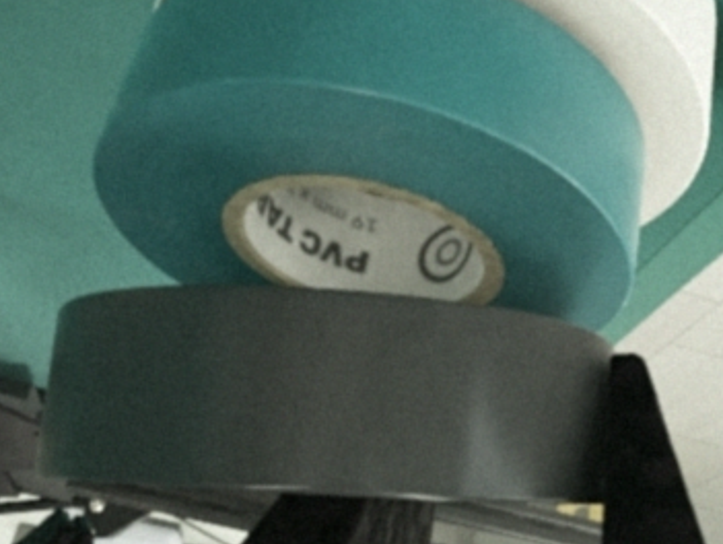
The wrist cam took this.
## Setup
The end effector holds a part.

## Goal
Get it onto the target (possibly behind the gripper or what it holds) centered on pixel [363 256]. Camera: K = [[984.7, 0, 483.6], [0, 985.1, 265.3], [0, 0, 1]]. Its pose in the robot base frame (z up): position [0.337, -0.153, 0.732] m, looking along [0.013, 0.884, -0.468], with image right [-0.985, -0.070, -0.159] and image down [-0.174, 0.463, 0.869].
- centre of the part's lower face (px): (346, 336)
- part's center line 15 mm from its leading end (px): (336, 457)
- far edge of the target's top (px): (339, 352)
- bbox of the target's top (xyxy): [88, 81, 632, 366]
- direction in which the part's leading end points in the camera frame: [0.05, -0.98, 0.21]
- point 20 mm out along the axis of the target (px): (327, 398)
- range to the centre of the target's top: 13.0 cm
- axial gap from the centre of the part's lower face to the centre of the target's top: 11.6 mm
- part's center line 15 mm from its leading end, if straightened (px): (318, 450)
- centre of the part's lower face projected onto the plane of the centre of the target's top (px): (366, 255)
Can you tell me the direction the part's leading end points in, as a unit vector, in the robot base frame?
[0.12, -0.27, -0.96]
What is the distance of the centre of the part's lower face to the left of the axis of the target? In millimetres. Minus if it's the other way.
-0.4
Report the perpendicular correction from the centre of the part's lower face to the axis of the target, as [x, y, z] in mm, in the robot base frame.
[0.4, 0.2, 0.0]
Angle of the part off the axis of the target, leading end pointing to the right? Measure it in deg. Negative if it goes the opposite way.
-9
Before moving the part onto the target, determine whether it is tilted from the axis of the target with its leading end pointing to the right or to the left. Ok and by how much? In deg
left, 9°
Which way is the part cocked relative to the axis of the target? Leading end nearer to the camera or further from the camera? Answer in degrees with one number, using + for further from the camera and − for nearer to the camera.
-14
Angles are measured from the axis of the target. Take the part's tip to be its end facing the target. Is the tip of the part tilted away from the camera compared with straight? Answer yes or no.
no
